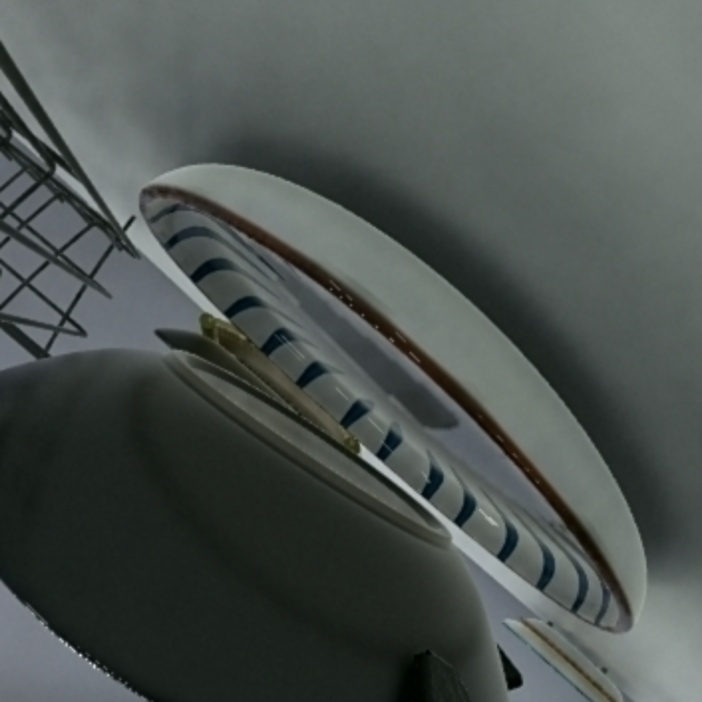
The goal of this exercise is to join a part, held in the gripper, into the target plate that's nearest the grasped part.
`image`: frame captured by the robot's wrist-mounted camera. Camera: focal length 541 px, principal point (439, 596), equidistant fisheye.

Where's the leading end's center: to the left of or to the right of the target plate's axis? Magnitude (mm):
10 mm left

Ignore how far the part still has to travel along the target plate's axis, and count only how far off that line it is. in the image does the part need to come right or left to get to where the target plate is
right

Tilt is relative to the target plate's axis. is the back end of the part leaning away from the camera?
yes

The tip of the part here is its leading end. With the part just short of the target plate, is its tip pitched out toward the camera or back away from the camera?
Out toward the camera

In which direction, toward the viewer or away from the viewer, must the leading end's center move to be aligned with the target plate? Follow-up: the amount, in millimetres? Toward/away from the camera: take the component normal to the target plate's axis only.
Can't tell exactly from this view: probably between 2 mm away and 26 mm away. I'd look again from closer, or from another side.

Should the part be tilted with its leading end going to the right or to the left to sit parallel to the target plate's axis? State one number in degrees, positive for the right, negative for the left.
7

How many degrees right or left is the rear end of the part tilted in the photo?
7° right.
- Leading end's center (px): (316, 438)
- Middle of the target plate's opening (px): (372, 424)
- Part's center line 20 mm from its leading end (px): (280, 491)
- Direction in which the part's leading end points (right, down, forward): [0.59, -0.78, -0.18]
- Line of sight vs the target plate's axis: 84 degrees
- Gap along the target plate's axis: 15 mm
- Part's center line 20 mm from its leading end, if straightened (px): (273, 487)
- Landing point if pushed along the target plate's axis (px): (350, 401)
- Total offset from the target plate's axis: 12 mm
